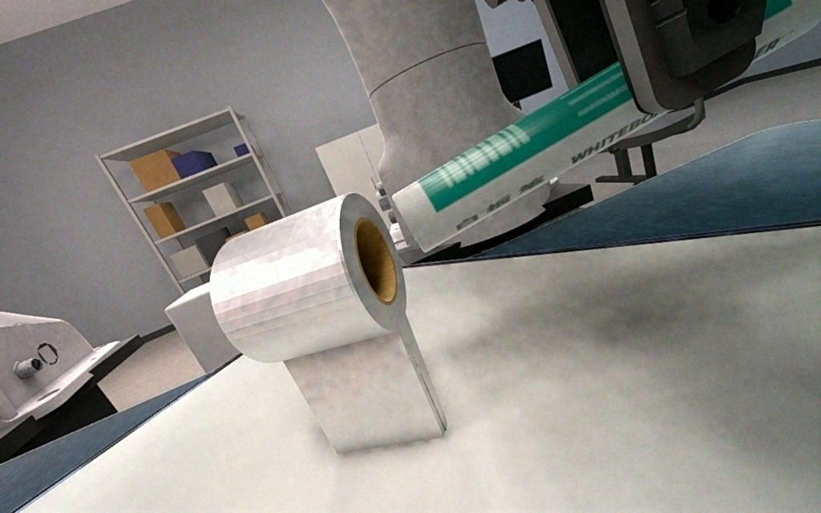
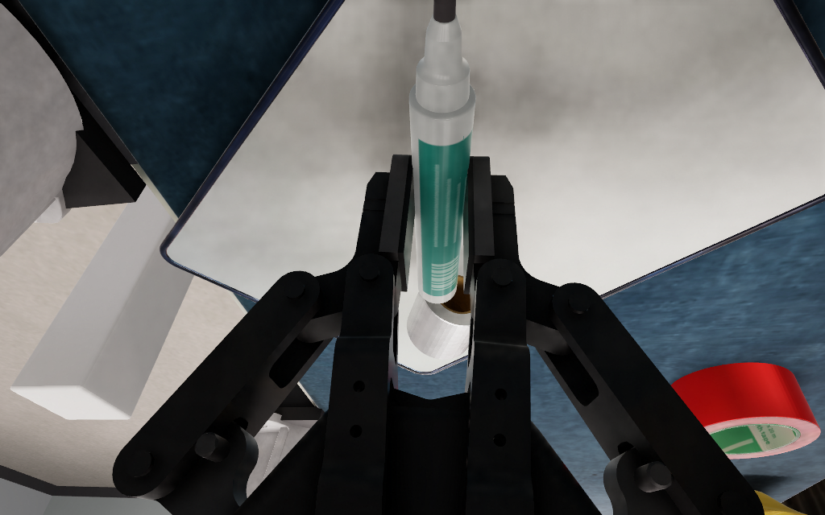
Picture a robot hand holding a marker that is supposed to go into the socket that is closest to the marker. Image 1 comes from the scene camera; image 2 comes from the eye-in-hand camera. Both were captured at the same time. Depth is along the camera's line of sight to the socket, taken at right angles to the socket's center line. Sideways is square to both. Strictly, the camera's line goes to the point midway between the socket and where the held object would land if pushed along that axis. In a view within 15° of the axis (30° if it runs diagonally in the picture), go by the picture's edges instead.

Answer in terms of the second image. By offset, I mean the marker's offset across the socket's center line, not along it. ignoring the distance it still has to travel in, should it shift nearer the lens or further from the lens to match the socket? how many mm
further from the lens, 7.3 mm

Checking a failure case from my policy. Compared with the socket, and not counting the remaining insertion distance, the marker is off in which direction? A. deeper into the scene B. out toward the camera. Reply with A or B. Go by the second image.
B

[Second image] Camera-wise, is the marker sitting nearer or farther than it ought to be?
nearer

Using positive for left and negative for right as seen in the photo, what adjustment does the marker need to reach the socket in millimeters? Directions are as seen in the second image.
-9.7 mm

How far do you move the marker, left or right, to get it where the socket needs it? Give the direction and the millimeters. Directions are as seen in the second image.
9.7 mm right

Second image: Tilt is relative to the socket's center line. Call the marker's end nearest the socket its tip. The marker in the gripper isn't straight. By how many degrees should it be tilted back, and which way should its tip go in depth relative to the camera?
13°, tip toward the camera

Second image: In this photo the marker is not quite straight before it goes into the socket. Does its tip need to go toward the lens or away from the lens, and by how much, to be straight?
Toward the lens, 13°

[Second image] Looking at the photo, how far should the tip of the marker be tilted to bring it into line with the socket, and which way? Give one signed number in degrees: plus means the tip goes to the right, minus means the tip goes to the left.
-10°

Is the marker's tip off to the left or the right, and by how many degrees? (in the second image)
The right, 10°
